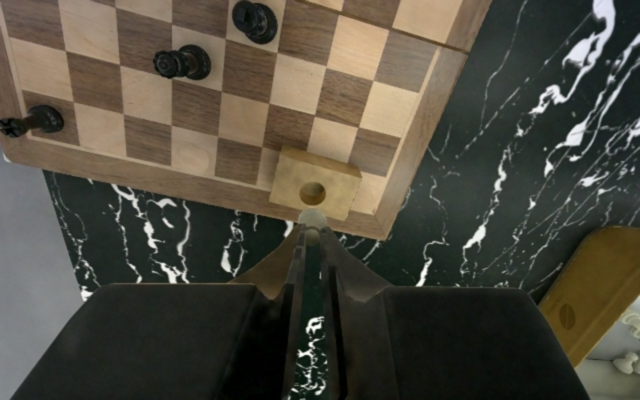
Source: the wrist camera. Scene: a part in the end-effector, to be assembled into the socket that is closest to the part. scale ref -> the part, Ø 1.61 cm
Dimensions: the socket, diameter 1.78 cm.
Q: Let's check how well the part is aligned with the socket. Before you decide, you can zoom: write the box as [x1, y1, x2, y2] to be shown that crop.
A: [270, 160, 380, 270]
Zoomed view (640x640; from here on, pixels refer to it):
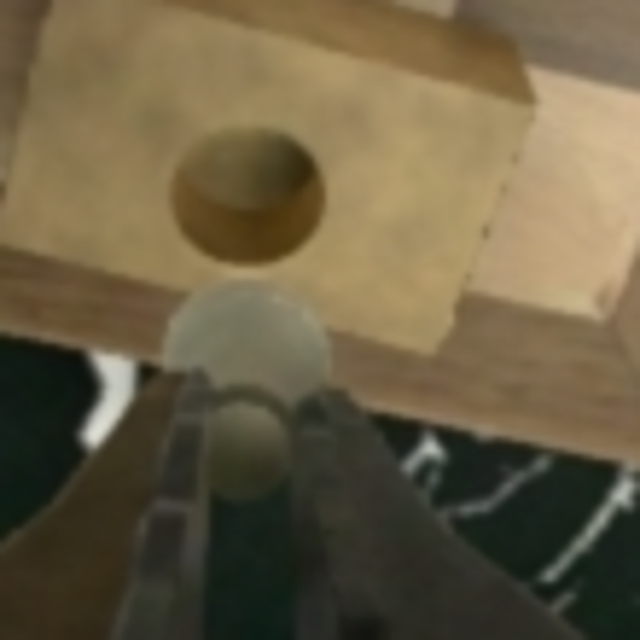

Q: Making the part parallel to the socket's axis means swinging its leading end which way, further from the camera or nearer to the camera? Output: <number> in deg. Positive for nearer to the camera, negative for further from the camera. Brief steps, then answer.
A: If it were straight, the part would be seen about 31° from end-on
It's seen about 25° from end-on
Its tail end leans 31 - 25 = 6° nearer to the camera, so its leading end points further from the camera
=> +6

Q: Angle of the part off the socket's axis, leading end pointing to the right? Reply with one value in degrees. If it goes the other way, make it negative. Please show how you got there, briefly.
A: Leading end at [246, 352]
20 mm back along its center line: [242, 449]
If it were straight, that would be at [244, 472]
The difference has a component of 2.9 px to the left
At about 11.62 px/mm, that's 2.9 / 11.62 = 0.2 mm
Its tail end leans asin(0.2 / 20) = 1° that way, so its leading end points to the right
=> +1
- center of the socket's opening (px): [247, 197]
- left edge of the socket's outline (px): [169, 196]
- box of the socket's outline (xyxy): [169, 126, 325, 266]
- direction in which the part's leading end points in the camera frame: [-0.01, -0.35, 0.94]
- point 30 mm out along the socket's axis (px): [245, 332]
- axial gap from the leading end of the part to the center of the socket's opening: 30.7 mm
